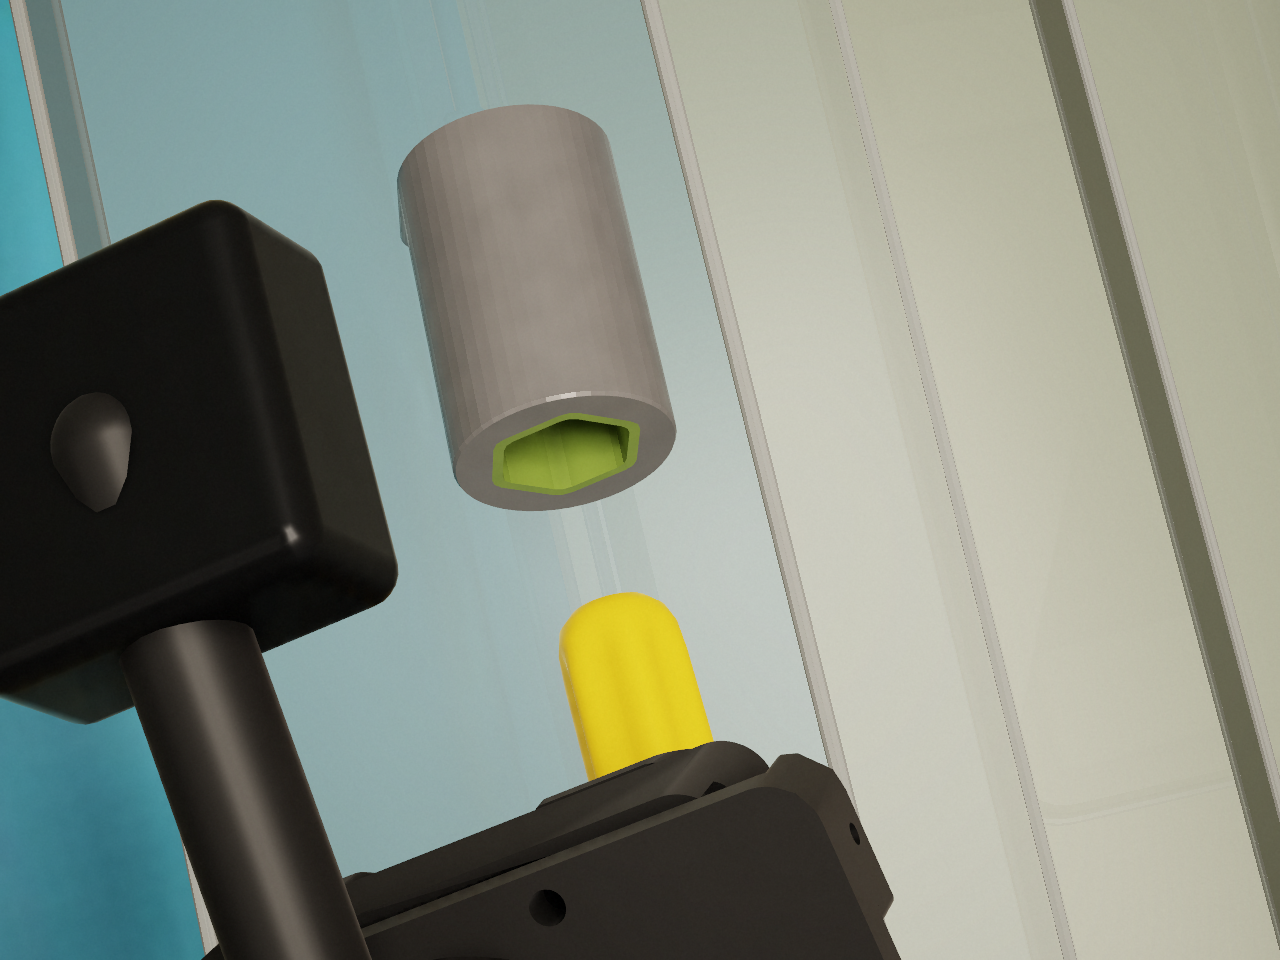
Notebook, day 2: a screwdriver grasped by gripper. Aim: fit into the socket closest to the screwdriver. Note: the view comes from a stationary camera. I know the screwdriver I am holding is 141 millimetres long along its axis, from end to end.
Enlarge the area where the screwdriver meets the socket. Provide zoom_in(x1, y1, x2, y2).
zoom_in(330, 350, 760, 780)
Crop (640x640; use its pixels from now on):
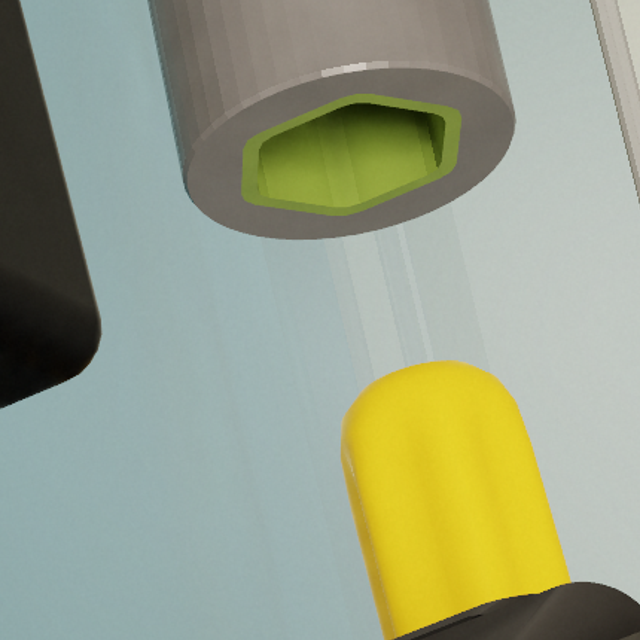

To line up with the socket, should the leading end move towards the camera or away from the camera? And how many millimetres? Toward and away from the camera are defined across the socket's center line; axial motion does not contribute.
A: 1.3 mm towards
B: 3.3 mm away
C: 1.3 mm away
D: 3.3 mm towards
C

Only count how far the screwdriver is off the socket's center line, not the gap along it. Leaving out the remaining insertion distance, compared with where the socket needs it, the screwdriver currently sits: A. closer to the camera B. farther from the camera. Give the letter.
A

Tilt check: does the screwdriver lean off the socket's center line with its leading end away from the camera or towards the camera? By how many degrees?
6° towards

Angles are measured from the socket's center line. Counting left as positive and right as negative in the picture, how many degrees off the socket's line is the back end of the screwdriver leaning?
-3°

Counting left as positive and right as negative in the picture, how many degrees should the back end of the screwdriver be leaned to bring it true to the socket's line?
3°

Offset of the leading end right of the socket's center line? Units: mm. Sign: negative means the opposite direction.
+1.4

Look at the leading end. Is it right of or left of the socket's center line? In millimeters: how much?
1.4 mm right
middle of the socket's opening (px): x=351, y=156
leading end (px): x=414, y=377
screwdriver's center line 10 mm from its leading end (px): x=440, y=476
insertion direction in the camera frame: [-0.19, -0.86, 0.47]

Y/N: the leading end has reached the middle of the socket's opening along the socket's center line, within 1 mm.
no
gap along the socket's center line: 25.0 mm
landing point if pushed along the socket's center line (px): x=363, y=146
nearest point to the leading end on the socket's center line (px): x=400, y=387
